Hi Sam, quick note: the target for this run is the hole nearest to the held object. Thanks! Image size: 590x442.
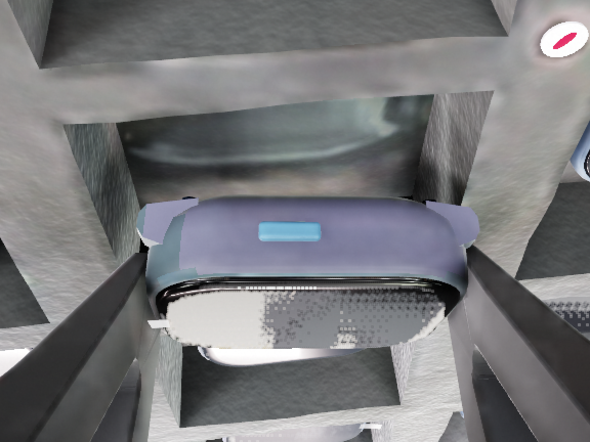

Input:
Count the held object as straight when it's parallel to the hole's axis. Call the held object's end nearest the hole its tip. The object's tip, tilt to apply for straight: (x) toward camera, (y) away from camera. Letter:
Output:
y
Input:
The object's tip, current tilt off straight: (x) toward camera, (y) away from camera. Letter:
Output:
x
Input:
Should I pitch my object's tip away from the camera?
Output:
Yes.
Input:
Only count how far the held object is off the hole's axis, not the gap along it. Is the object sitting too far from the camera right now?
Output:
No
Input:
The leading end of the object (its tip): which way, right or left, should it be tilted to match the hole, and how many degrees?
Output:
Left, 5°
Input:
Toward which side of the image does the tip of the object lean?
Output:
Right
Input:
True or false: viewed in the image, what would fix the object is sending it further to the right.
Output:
False
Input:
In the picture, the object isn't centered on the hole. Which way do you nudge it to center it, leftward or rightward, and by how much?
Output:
Leftward, 2.8 mm
